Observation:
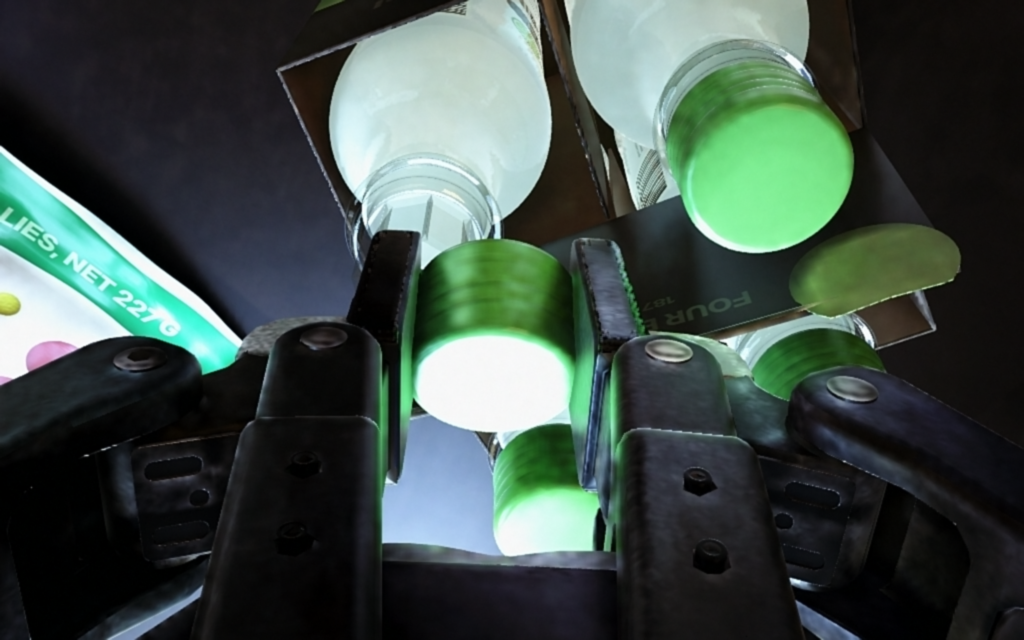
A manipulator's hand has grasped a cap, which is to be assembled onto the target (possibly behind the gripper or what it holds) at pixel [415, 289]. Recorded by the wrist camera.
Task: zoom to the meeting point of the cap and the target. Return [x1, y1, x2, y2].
[250, 100, 750, 600]
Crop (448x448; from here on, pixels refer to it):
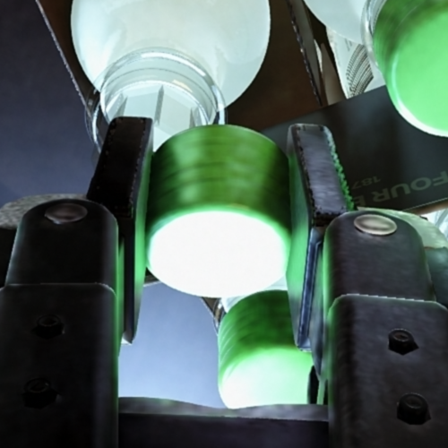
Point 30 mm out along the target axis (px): (132, 273)
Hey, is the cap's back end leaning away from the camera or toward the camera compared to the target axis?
Away
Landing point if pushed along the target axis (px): (220, 160)
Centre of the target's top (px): (148, 169)
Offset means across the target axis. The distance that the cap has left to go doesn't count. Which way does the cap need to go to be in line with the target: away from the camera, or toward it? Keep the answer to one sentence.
It needs to go away from the camera.
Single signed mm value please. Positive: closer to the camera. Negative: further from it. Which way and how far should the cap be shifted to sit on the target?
-3.2
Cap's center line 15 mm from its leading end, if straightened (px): (219, 223)
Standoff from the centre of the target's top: 4.8 mm
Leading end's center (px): (219, 174)
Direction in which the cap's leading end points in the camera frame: [0.01, -0.75, 0.66]
